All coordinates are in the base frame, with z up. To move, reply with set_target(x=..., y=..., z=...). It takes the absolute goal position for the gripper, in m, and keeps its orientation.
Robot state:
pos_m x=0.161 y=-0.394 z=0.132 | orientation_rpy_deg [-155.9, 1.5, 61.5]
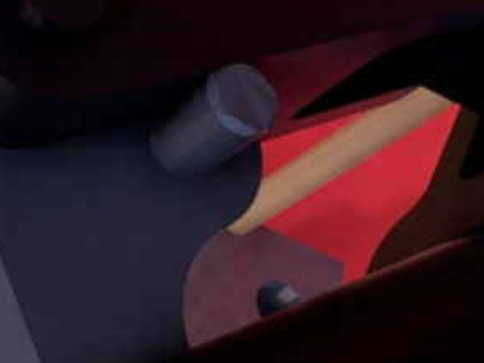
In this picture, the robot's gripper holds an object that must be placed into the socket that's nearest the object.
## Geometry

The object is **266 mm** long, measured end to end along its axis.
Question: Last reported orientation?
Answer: [-155.9, 1.5, 61.5]
